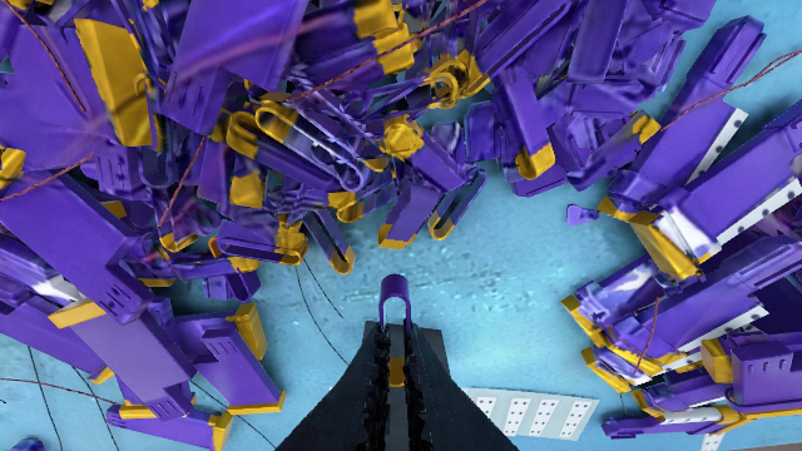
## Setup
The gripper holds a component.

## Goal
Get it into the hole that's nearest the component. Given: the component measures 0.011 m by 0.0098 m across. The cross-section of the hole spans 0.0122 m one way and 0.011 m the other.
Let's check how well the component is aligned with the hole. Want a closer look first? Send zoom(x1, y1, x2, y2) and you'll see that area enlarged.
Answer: zoom(250, 201, 500, 451)
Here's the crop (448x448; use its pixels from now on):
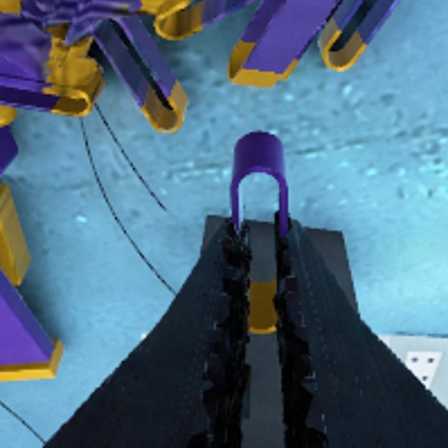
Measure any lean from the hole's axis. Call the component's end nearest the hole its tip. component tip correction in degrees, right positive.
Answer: -10.4
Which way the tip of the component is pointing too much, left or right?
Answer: It points too much to the right.
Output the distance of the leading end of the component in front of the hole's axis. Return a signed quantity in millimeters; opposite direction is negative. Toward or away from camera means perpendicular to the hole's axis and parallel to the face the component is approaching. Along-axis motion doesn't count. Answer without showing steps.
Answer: 2
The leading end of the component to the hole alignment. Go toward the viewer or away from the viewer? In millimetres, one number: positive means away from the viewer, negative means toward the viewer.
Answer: 2
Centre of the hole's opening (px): (227, 388)
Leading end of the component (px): (262, 309)
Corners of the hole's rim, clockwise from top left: (207, 359), (251, 364), (249, 419), (201, 414)
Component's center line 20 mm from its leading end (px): (260, 235)
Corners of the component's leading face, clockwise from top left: (246, 287), (277, 286), (279, 334), (244, 335)
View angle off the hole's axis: 31.7°
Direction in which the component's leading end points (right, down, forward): [0.01, 0.93, 0.37]
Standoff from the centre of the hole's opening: 31 mm
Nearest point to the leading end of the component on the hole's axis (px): (248, 295)
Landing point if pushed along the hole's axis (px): (239, 402)
